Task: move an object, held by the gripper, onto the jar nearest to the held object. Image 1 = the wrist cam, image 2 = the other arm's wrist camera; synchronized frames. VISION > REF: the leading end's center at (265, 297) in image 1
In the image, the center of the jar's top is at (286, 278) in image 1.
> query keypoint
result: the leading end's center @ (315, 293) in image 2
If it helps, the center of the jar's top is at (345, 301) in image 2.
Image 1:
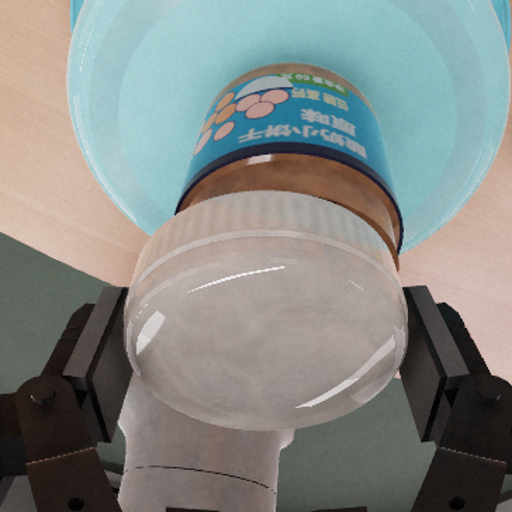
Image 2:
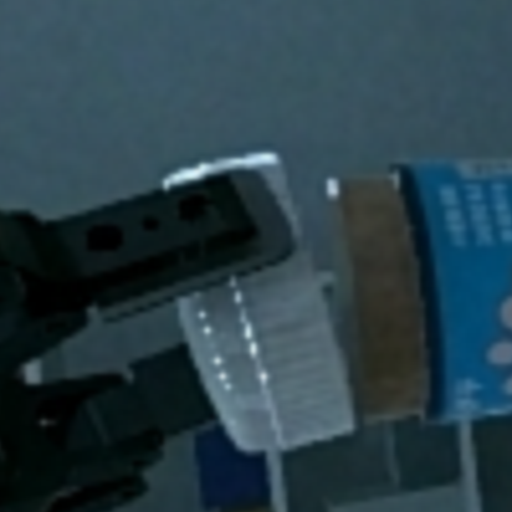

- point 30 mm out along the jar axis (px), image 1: (282, 372)
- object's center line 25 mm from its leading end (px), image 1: (265, 371)
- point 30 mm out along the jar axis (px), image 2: (202, 317)
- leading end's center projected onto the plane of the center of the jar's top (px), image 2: (345, 289)
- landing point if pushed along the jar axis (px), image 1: (267, 278)
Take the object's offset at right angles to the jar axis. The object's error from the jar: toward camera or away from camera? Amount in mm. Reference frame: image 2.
Toward camera, 5 mm.
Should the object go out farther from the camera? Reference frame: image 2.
Yes
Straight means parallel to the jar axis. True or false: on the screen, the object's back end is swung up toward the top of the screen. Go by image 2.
False
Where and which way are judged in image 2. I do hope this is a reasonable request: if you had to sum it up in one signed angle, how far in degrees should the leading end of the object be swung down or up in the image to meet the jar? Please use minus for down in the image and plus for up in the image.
-7.6°
